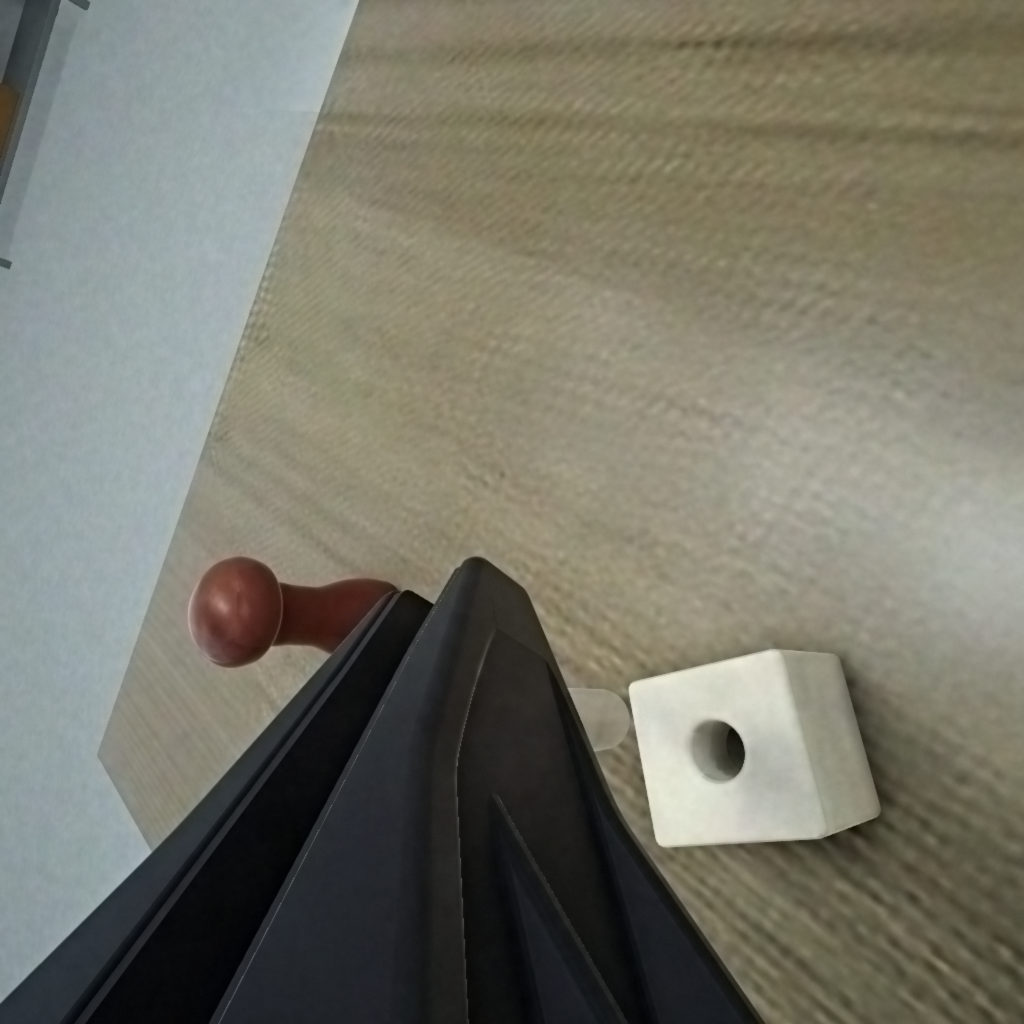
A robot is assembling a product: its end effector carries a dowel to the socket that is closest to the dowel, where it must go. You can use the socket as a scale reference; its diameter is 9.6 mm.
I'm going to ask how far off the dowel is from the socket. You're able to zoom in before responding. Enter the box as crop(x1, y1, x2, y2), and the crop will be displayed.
crop(470, 620, 730, 880)
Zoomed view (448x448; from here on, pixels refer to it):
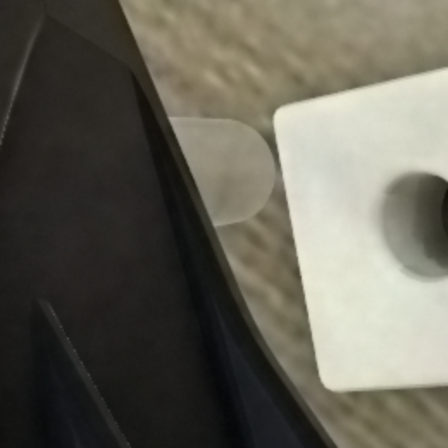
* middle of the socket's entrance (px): (421, 226)
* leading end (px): (227, 170)
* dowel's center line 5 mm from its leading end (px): (209, 171)
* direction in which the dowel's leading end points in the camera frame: [0.40, 0.21, 0.89]
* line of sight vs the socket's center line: 27 degrees
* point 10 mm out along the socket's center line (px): (370, 232)
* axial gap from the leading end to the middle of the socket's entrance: 23.1 mm
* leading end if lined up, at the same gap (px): (293, 242)
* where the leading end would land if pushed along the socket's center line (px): (358, 163)
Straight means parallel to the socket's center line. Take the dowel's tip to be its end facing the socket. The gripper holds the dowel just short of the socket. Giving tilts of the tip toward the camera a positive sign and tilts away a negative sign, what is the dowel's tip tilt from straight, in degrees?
-17°
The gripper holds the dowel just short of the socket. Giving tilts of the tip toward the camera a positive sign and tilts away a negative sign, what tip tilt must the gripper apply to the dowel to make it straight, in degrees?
+17°
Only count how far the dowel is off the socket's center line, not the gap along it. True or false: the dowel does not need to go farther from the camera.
True
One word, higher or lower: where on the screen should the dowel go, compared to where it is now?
lower
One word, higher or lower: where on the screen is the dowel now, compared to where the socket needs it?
higher
